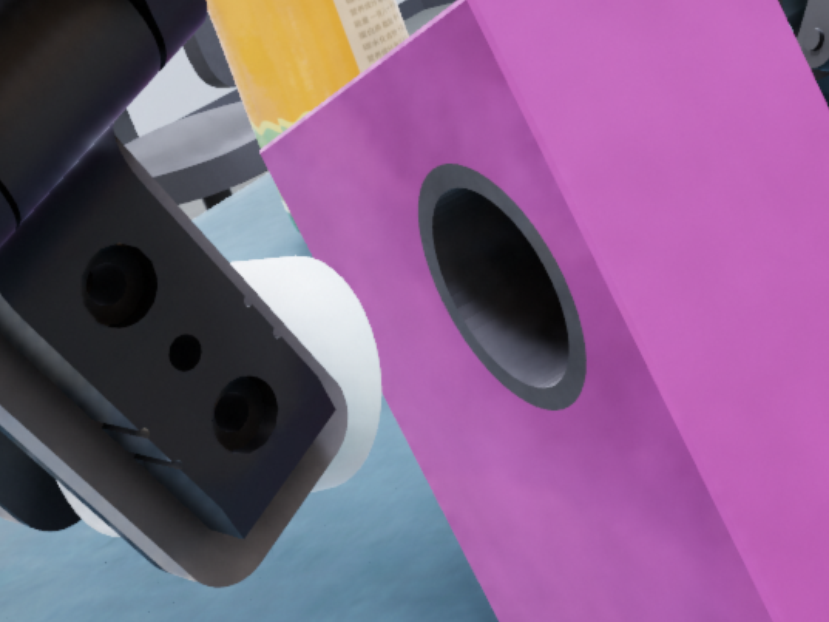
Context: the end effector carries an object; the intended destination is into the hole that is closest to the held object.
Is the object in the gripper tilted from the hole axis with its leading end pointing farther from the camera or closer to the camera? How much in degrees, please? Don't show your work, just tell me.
farther, 19°
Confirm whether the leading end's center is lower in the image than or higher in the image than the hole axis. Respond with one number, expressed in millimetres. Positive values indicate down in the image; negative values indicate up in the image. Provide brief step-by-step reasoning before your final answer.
Leading end at [308, 372], hole at [497, 289]
Gap along the axis ≈ 25.4 mm
Pushed straight in, it lands at [496, 270]
Its miss has a component of 17.2 px up in the image
Scale that way ≈ 8.63 px/mm
Offset = 17.2 / 8.63 = 2.0 mm
Answer: -2.0
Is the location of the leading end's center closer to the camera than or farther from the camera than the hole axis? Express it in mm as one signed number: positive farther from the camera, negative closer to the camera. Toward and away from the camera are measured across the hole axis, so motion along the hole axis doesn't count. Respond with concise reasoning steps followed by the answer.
Leading end at [308, 372], hole at [497, 289]
Gap along the axis ≈ 25.4 mm
Pushed straight in, it lands at [496, 270]
Its miss has a component of 7.6 px closer to the camera
Scale that way ≈ 3.77 px/mm
Offset = 7.6 / 3.77 = 2.0 mm
Answer: -2.0
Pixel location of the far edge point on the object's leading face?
[246, 395]
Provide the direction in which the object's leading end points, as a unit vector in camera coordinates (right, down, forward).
[0.70, -0.08, 0.71]
